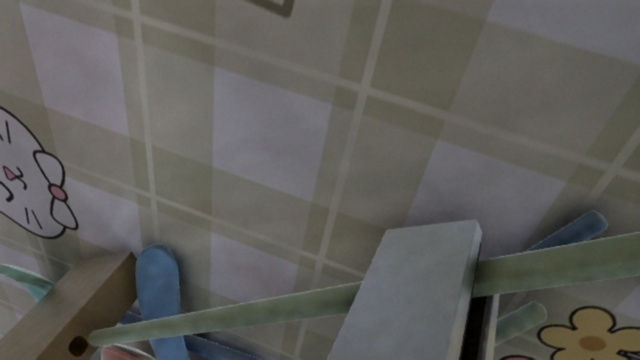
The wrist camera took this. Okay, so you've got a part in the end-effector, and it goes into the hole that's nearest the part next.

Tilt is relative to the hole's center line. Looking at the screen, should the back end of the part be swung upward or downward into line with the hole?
downward

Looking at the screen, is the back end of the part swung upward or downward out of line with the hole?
upward

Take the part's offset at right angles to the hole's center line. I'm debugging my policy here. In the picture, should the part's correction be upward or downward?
Downward

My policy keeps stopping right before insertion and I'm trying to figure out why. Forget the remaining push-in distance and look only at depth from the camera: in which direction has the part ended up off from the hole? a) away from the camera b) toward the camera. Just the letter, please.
a

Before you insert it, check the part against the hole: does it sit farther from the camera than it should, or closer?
Farther

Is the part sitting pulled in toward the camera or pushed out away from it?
Pushed out away from the camera, 2 mm.

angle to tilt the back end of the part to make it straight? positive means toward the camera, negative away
+4°
